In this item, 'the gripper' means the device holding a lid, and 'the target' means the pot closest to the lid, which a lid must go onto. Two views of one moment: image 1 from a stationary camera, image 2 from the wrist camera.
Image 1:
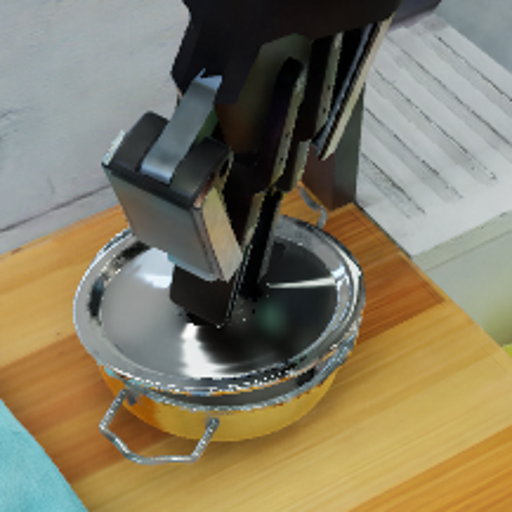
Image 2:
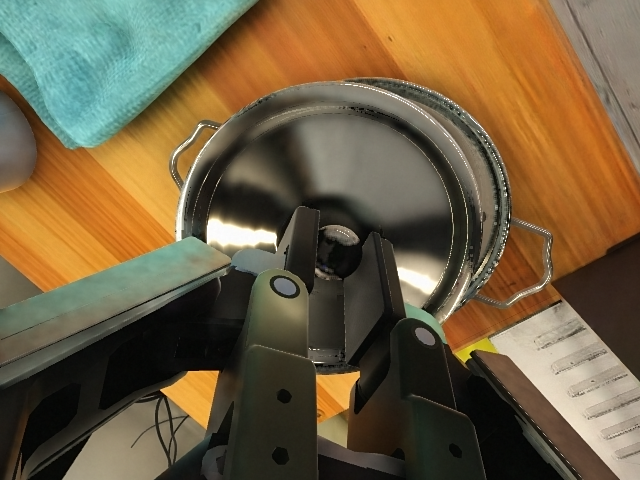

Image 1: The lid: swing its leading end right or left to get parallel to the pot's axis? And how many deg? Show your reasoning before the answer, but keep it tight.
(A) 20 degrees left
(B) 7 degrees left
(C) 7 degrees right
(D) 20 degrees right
Leading end at (218, 302)
10 mm back along its center line: (216, 278)
If it were straight, that would be at (219, 281)
The difference has a component of 3.5 px left
At about 2.98 px/mm, that's 3.5 / 2.98 = 1.2 mm
Its tail end leans asin(1.2 / 10) = 7° that way, so its leading end points right
Final answer: B
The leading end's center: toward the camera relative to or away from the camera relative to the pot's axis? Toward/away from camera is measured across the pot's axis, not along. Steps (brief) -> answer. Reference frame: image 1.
Image 1: leading end at (218, 302), pot at (219, 301)
Image 2: leading end at (331, 241), pot at (364, 228)
Let g be the gap along the axis, d the offset away from image 1's camera, and s the offset to the right in image 1
s ≈ -0.4 mm
In image 1 it looks -0.2 mm out along the axis: 0.69 g + 0.73 d = -0.2
In image 2 it looks -11.2 mm across the axis (right is positive): 1.0 d - 0.02 s = -11.2
Solving: g = 11.6 mm, d = -11.2 mm
Final answer: Toward
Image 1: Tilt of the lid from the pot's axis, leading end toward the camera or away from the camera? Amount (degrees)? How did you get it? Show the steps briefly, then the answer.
Leading end at (218, 302)
10 mm back along its center line: (216, 278)
If it were straight, that would be at (219, 281)
The difference has a component of 3.0 px away from the camera
At about 2.15 px/mm, that's 3.0 / 2.15 = 1.4 mm
Its tail end leans asin(1.4 / 10) = 8° that way, so its leading end points toward the camera
Final answer: Toward, 8 degrees
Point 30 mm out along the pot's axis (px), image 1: (222, 239)
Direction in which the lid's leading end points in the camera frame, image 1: [0.12, 0.72, 0.68]
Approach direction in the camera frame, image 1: [0.01, 0.61, 0.79]
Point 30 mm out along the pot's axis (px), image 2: (365, 270)
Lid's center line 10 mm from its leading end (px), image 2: (333, 252)
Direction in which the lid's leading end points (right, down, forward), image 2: [-0.05, -0.32, 0.95]
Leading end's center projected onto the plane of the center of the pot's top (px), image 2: (332, 227)
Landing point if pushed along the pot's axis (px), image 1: (217, 324)
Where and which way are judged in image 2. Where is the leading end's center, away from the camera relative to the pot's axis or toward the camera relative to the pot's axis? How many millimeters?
Away, 0.4 mm
